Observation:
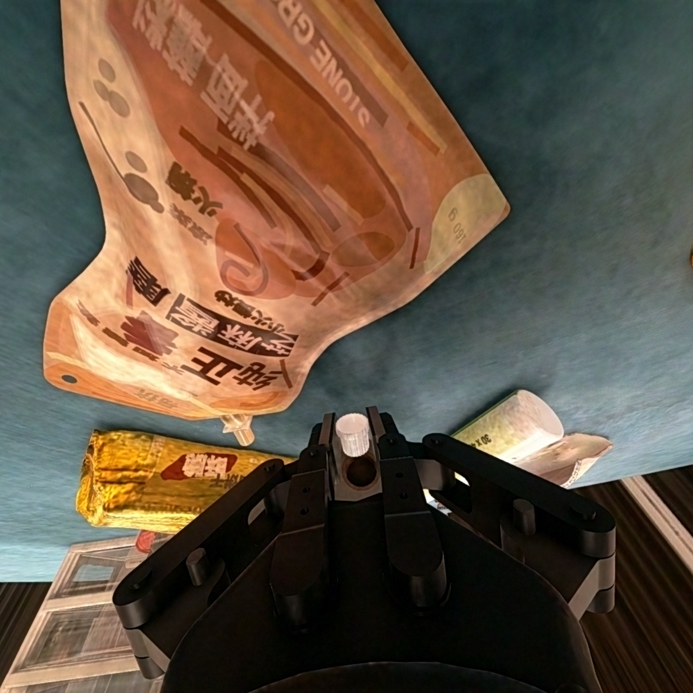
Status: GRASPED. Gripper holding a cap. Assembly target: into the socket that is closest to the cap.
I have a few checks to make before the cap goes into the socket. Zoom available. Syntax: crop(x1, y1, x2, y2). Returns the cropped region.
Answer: crop(310, 410, 420, 520)
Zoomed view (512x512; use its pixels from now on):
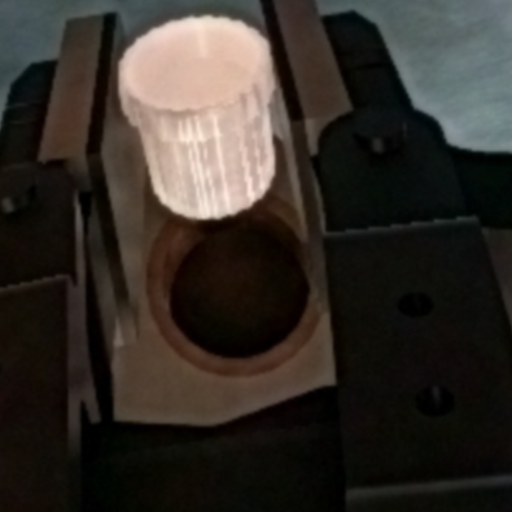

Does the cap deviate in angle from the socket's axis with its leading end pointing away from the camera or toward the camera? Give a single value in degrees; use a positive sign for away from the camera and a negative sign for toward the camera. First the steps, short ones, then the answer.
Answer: Leading end at (214, 175)
10 mm back along its center line: (202, 111)
If it were straight, that would be at (208, 141)
The difference has a component of 34.6 px away from the camera
At about 7.91 px/mm, that's 34.6 / 7.91 = 4.4 mm
Its back end leans asin(4.4 / 10) = 26° that way, so its leading end points toward the camera
=> -26

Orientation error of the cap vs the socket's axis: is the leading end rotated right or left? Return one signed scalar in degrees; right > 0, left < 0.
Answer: 0
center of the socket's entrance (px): (235, 276)
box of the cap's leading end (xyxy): [152, 131, 276, 222]
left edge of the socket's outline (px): (162, 291)
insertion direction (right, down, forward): [0.10, 0.68, 0.72]
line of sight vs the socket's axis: 18°
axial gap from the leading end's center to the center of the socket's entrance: 28.2 mm
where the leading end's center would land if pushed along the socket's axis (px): (228, 253)
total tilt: 26°
